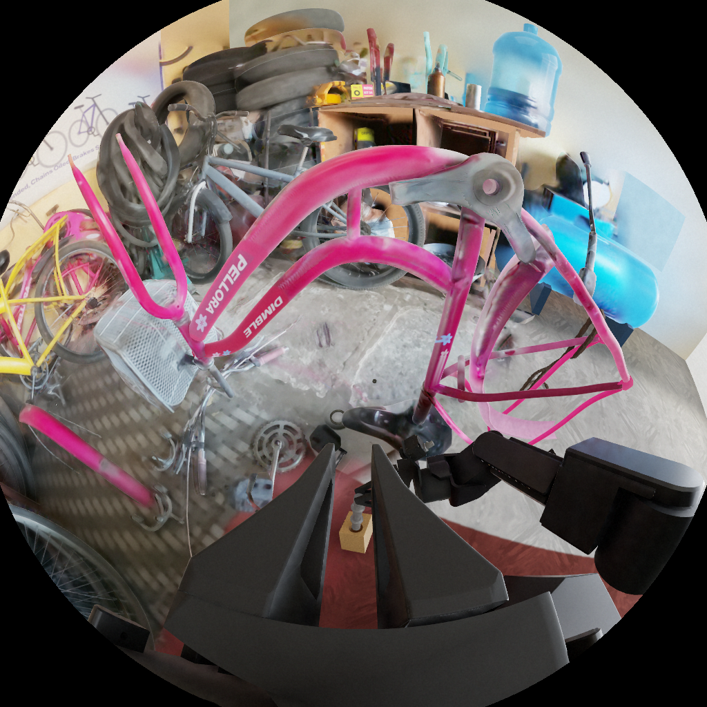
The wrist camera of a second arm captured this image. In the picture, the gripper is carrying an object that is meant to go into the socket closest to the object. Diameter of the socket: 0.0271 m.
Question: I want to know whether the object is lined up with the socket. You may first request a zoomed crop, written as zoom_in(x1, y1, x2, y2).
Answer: zoom_in(300, 460, 400, 560)
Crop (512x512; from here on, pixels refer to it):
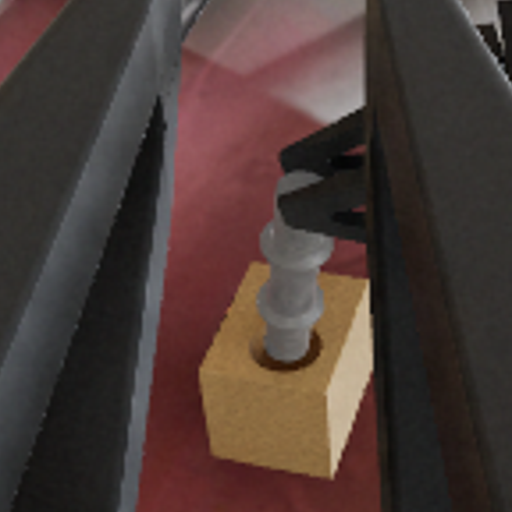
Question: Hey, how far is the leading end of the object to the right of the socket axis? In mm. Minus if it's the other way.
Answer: +0.4
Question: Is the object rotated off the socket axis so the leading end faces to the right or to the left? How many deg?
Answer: Left, 5°
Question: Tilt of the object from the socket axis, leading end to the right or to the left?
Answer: Left
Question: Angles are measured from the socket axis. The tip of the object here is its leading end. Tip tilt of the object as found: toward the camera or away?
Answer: As found, the tip is tilted 13° away from the camera.
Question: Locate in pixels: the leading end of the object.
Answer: (286, 344)
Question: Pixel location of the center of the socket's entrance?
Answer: (285, 346)
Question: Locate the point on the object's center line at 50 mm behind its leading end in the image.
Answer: (293, 277)
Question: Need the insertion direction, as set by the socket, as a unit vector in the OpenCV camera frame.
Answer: [0.06, 0.98, 0.18]
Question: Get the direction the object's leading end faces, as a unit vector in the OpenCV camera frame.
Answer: [-0.04, 0.92, 0.39]
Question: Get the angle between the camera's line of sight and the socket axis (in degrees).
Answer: 41°
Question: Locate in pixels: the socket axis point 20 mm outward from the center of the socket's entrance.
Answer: (282, 312)
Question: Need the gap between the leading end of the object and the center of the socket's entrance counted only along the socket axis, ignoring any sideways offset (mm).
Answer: 5.7 mm
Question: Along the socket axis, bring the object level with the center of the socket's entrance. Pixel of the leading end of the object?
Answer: (287, 354)
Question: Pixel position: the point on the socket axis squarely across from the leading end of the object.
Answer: (284, 336)
